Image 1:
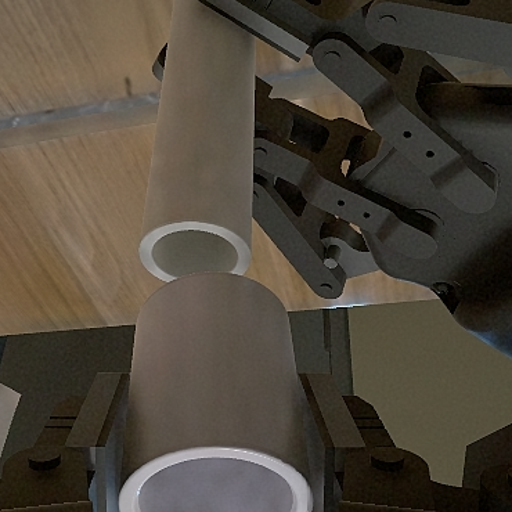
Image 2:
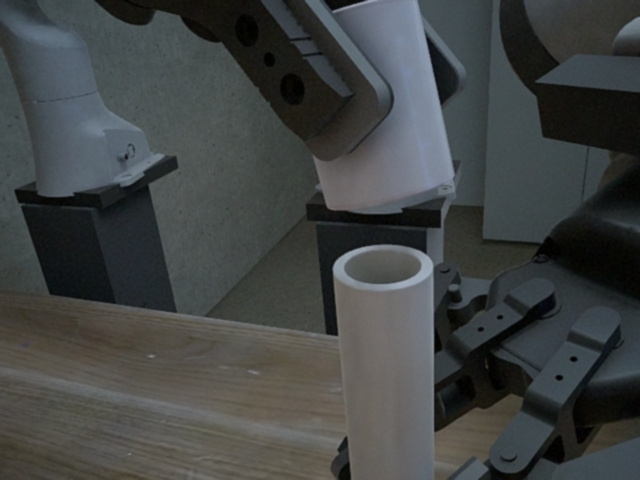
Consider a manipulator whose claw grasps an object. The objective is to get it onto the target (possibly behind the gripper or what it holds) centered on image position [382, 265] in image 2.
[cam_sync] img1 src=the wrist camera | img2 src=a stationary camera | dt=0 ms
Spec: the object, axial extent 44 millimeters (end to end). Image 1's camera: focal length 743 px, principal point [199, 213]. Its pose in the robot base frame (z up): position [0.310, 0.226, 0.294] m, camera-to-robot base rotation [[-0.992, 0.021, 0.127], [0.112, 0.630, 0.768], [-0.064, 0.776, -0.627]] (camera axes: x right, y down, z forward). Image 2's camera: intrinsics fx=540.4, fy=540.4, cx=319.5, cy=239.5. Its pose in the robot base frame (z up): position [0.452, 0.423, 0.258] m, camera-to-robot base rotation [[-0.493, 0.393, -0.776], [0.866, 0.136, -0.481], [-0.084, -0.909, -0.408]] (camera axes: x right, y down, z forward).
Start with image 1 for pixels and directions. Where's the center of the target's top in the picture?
[194, 257]

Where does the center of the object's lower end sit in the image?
[212, 328]

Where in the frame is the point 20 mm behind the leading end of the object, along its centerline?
[213, 400]

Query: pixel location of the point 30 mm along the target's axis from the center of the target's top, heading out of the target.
[184, 372]

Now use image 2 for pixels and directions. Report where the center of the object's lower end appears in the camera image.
[389, 191]

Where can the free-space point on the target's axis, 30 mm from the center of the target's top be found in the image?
[378, 156]

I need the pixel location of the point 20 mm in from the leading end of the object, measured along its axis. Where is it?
[371, 115]

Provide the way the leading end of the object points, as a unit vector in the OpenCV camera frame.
[0.26, 0.94, 0.20]

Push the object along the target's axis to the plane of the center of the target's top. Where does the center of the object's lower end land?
[391, 257]

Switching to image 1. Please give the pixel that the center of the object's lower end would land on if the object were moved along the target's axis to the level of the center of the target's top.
[216, 258]

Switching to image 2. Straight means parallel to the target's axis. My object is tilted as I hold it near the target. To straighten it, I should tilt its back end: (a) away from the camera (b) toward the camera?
b

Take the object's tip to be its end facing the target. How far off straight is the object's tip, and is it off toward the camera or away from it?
11°, toward the camera

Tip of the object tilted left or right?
Right

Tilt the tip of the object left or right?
Left

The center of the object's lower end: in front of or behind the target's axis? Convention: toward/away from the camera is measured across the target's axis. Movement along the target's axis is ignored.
behind

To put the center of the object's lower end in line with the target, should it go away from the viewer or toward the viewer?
toward
